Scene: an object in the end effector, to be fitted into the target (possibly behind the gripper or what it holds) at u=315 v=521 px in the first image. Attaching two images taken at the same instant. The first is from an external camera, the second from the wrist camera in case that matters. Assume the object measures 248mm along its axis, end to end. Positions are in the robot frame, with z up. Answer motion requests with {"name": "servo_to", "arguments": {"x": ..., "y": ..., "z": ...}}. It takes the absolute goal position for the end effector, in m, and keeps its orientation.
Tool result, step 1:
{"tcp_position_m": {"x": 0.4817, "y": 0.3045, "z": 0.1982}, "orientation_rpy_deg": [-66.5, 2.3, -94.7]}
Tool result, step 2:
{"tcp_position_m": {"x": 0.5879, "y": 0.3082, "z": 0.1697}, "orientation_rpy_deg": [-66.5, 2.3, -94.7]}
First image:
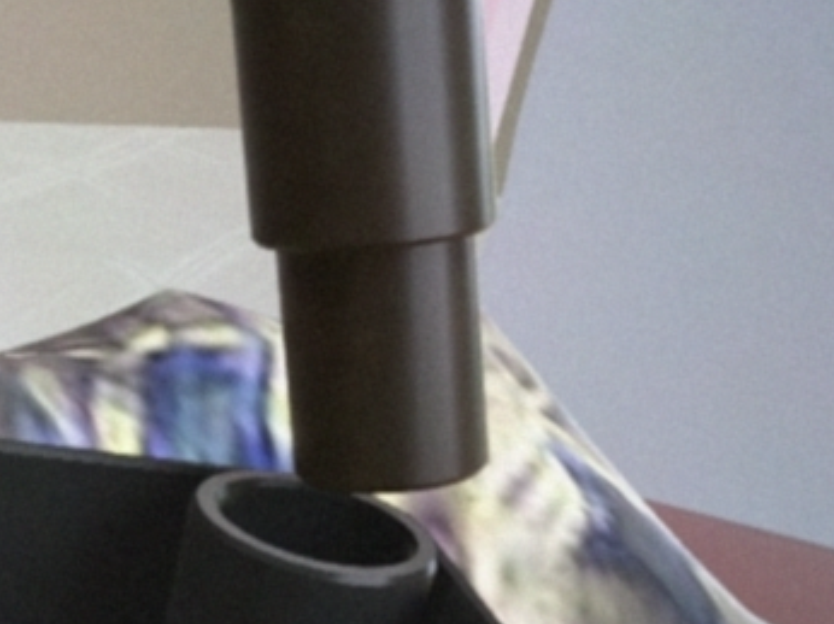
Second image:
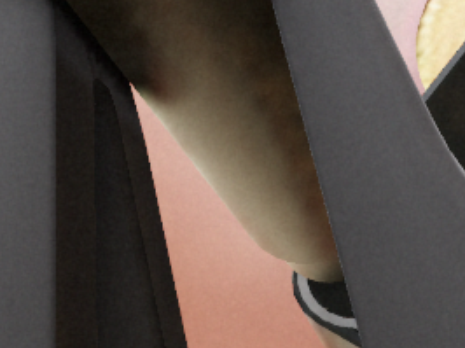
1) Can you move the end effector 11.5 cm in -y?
{"name": "servo_to", "arguments": {"x": 0.5879, "y": 0.1932, "z": 0.1697}}
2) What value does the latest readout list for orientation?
[-66.5, 2.3, -94.7]
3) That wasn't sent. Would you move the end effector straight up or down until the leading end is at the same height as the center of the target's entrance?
{"name": "servo_to", "arguments": {"x": 0.5879, "y": 0.3082, "z": 0.1650}}
